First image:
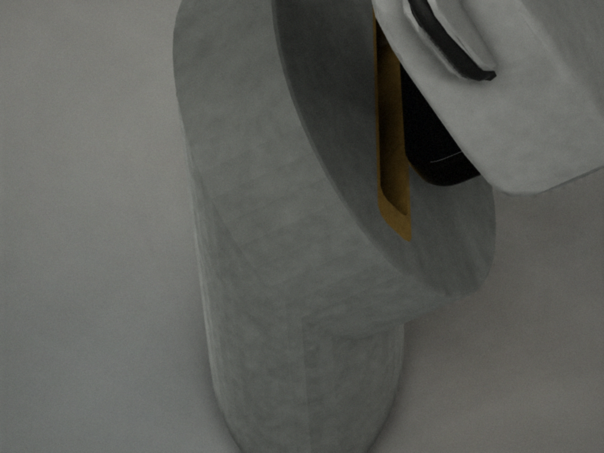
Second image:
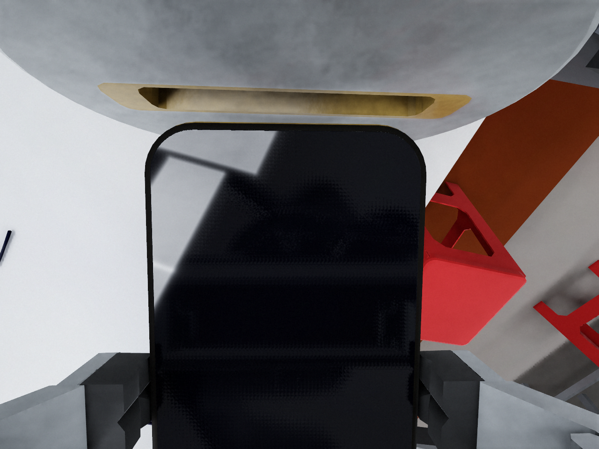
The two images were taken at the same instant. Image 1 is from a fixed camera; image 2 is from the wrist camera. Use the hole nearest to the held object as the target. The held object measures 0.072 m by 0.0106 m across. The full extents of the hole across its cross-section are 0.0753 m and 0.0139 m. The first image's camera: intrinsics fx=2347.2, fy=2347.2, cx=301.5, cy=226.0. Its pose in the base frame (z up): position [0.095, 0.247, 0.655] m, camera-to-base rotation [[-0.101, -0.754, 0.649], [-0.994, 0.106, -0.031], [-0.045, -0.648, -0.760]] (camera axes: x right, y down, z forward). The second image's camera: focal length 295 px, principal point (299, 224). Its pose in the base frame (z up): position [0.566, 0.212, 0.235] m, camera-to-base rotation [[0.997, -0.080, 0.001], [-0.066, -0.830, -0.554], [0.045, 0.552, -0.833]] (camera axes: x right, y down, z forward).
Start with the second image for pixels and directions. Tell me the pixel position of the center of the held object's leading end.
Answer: (287, 125)
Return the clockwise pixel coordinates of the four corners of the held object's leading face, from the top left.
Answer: (169, 118), (403, 122), (390, 131), (183, 128)
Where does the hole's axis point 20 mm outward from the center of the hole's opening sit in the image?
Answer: (288, 178)
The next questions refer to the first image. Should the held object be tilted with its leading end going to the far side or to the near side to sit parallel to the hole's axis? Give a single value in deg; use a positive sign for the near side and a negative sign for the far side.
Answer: -2
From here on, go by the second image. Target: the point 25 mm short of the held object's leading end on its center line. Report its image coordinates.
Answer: (287, 220)
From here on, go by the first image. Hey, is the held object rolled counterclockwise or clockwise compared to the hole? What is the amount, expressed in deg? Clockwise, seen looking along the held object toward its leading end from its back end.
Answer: counterclockwise, 1 deg
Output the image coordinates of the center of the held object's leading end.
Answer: (406, 98)
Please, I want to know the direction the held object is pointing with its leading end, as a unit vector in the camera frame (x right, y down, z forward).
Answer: [-0.85, 0.35, 0.40]
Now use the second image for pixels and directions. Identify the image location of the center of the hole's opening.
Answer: (289, 103)
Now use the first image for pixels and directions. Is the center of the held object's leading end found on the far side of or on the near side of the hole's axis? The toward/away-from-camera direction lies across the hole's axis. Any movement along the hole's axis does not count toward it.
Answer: near side
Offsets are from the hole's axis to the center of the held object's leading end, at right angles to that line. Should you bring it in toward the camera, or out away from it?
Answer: Out away from it
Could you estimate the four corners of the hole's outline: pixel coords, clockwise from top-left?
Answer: (375, 4), (400, 30), (407, 219), (380, 193)
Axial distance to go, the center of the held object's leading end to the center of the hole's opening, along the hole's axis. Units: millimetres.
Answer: 6.4 mm
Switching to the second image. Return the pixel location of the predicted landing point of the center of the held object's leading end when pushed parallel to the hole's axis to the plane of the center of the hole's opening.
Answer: (288, 100)
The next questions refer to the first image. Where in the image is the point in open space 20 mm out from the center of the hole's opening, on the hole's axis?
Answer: (448, 82)
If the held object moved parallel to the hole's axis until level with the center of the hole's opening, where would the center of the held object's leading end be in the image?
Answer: (388, 107)
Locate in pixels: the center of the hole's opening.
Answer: (391, 109)
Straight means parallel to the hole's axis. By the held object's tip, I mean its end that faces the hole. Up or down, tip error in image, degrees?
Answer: Up 2°
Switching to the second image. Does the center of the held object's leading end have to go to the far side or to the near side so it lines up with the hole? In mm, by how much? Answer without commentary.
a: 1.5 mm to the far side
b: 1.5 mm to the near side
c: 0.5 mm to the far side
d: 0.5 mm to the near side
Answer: a
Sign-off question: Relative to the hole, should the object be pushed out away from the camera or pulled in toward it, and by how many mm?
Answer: Out away from the camera, 1.5 mm
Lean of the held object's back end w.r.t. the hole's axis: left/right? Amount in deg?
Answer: 0 deg
